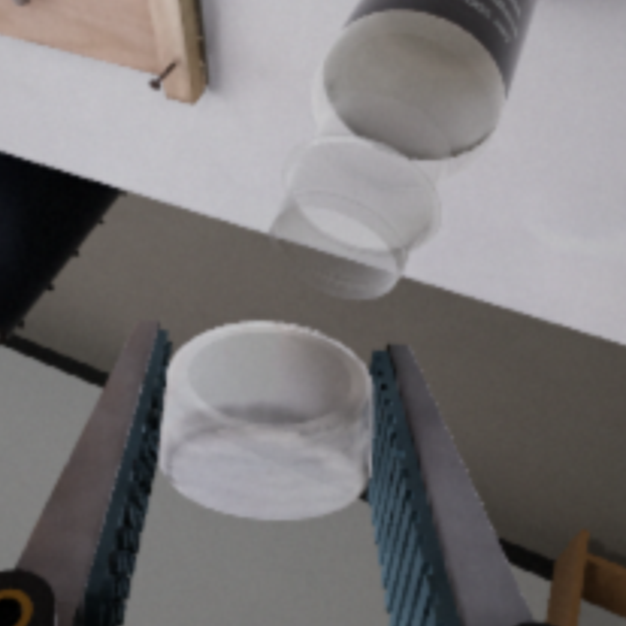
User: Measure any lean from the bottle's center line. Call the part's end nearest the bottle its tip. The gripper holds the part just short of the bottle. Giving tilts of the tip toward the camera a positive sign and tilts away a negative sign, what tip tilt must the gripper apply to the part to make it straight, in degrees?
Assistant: +11°
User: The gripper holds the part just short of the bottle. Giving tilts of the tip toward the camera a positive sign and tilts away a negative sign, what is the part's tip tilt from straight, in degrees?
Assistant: -11°
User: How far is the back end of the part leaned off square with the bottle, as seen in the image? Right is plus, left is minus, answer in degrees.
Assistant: 19°
